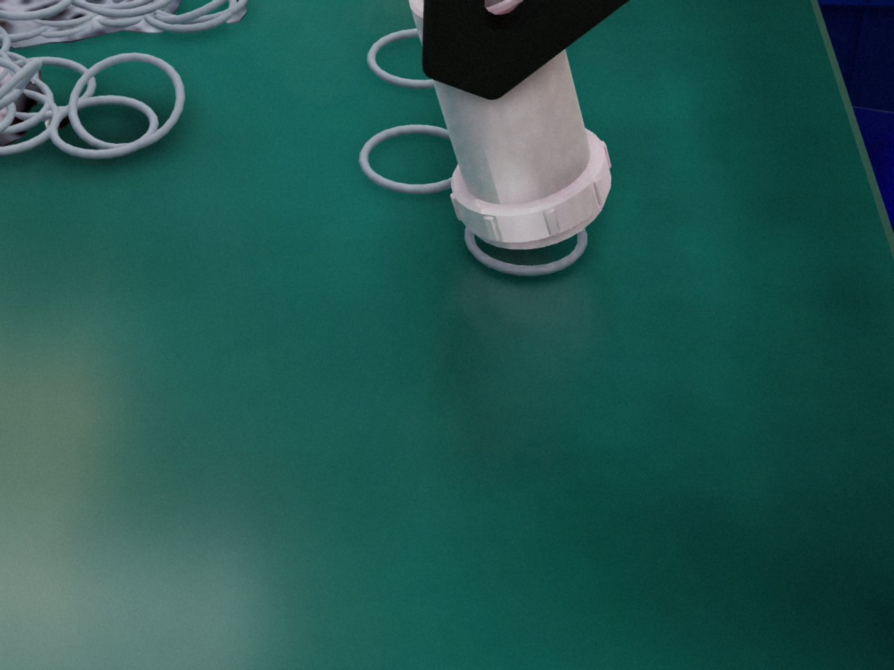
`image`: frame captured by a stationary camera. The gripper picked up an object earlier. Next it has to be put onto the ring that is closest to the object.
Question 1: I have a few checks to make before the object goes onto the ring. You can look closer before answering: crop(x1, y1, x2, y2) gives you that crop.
crop(400, 50, 710, 360)
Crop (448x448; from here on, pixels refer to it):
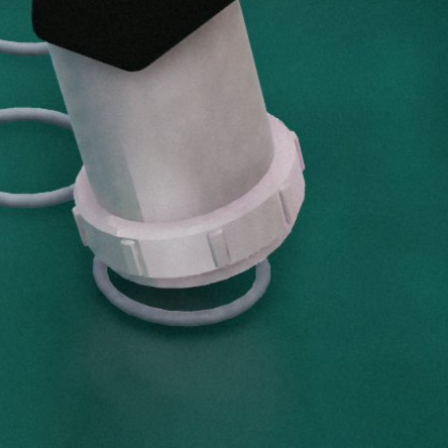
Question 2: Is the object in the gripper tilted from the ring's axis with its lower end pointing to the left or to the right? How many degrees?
15 degrees right
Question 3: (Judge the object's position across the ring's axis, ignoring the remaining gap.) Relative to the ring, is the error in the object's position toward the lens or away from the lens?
Toward the lens
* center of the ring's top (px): (181, 263)
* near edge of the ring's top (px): (178, 318)
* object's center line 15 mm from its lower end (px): (174, 137)
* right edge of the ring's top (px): (271, 268)
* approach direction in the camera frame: [-0.01, 0.77, 0.63]
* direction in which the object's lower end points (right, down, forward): [0.25, 0.75, 0.61]
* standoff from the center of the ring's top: 8.1 mm
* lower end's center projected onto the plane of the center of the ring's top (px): (197, 278)
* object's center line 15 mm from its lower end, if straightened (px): (205, 134)
